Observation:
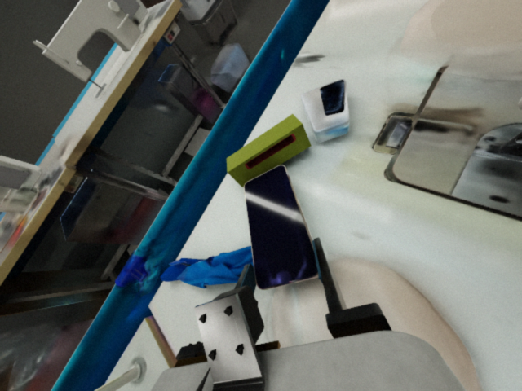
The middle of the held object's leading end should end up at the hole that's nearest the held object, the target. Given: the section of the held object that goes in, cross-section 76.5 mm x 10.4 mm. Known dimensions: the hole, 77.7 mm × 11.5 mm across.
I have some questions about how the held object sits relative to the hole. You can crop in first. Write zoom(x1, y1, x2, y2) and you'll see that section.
zoom(160, 100, 400, 340)
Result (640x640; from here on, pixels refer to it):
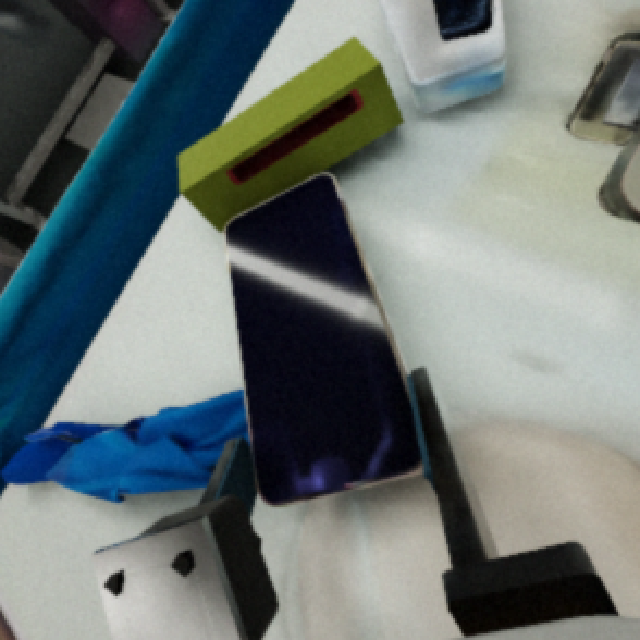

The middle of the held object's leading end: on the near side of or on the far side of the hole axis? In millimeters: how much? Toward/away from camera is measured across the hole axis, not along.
Far side, 31.6 mm

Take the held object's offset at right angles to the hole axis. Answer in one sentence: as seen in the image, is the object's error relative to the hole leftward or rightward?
Its error is leftward.

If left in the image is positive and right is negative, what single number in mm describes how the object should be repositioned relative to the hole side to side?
-20.6 mm

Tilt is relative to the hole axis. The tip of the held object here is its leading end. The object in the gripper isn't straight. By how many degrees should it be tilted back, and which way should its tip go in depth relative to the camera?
10.2°, tip away from the camera
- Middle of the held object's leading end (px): (277, 199)
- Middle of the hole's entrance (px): (293, 140)
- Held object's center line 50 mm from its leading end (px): (293, 268)
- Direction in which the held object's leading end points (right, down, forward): [-0.16, -0.81, 0.57]
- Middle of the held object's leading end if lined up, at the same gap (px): (295, 144)
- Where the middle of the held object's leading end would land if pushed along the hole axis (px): (276, 195)
